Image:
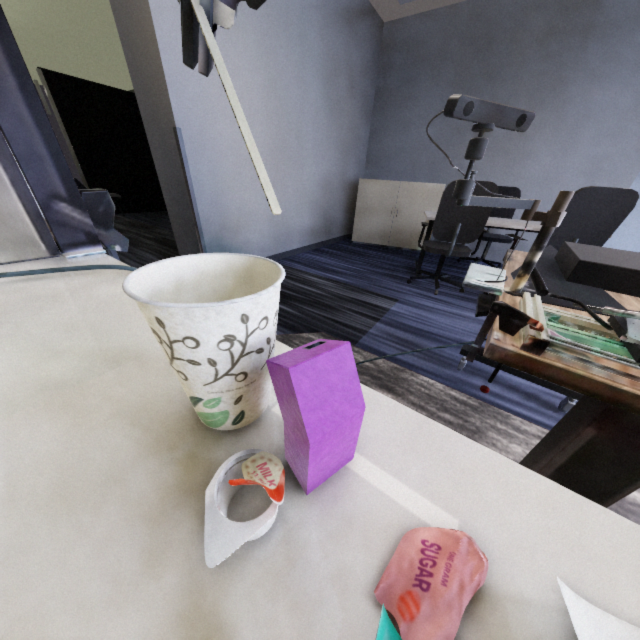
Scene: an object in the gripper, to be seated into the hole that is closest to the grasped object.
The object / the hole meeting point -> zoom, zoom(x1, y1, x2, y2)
zoom(180, 110, 430, 360)
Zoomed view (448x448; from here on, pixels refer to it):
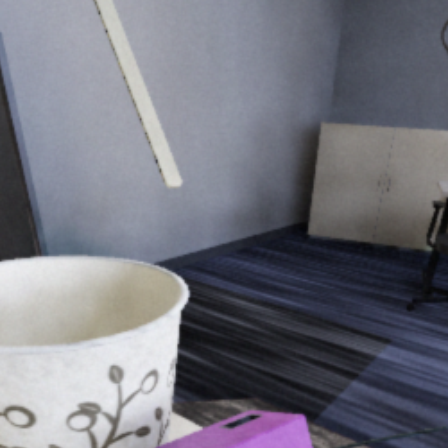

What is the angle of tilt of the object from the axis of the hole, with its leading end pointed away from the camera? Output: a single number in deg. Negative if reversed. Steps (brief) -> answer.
If it were straight, the object would be seen about 108° from end-on
It's seen about 117° from end-on
Its tail end leans 117 - 108 = 9° further from the camera, so its leading end points nearer to the camera
Answer: -9

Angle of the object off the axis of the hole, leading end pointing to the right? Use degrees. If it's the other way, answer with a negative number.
6

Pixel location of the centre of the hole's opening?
(241, 421)

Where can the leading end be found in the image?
(175, 186)

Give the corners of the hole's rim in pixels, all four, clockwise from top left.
(221, 426), (250, 415), (261, 416), (232, 428)

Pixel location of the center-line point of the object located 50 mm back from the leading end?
(119, 43)

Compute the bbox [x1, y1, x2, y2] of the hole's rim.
[221, 415, 261, 428]

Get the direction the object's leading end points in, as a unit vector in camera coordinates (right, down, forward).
[0.36, 0.93, -0.03]

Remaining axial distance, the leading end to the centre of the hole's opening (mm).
79.0 mm

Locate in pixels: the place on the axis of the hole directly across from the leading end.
(179, 186)

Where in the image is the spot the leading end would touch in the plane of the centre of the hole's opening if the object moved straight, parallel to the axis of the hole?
(237, 422)
